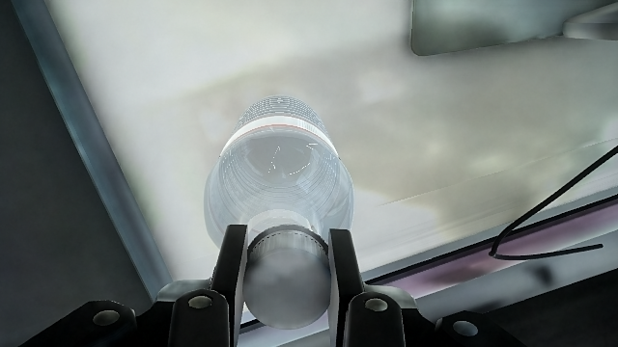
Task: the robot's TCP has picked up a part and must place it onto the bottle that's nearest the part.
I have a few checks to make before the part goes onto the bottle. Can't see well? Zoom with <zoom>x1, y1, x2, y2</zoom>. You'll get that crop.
<zoom>220, 170, 370, 320</zoom>
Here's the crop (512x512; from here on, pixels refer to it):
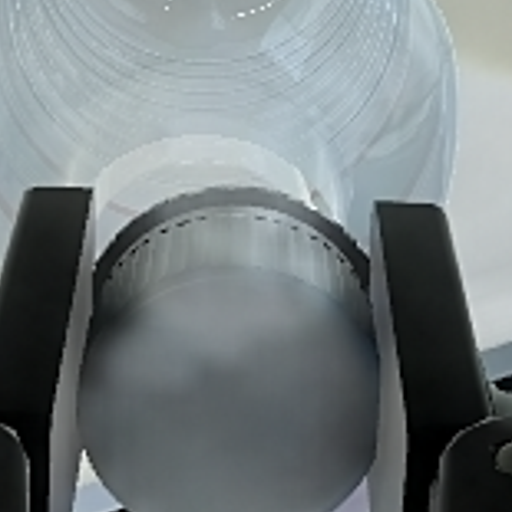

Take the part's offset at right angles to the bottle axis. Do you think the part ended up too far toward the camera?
No

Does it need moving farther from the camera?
No.

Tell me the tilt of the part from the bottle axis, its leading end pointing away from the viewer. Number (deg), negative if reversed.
-1.4

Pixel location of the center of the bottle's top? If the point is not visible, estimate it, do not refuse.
(200,272)

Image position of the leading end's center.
(233,326)

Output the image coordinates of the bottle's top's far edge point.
(200,383)

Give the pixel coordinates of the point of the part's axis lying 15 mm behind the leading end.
(232,406)

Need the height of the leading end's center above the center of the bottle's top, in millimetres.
7 mm

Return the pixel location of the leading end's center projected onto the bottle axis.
(199,302)

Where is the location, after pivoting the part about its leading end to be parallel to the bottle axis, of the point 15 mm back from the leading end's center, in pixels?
(235,401)
